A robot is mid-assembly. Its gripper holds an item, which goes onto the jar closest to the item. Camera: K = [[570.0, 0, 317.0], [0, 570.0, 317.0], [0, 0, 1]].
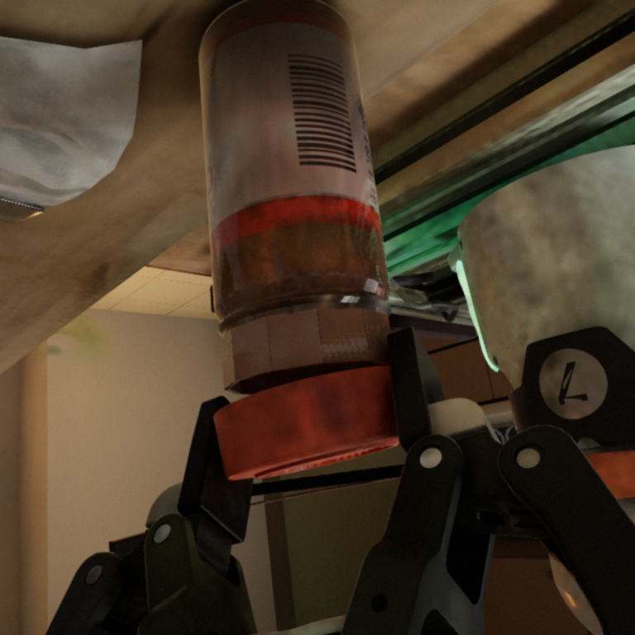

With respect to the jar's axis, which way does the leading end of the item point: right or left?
Left
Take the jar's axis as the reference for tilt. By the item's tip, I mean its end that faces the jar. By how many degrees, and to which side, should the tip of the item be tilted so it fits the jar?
6° to the right
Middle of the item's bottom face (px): (313, 395)
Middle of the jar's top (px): (312, 380)
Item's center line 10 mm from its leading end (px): (321, 430)
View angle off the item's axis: 81°
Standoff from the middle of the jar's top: 5.0 mm
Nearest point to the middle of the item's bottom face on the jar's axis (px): (314, 397)
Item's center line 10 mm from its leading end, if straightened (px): (318, 431)
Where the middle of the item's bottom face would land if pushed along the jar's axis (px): (311, 378)
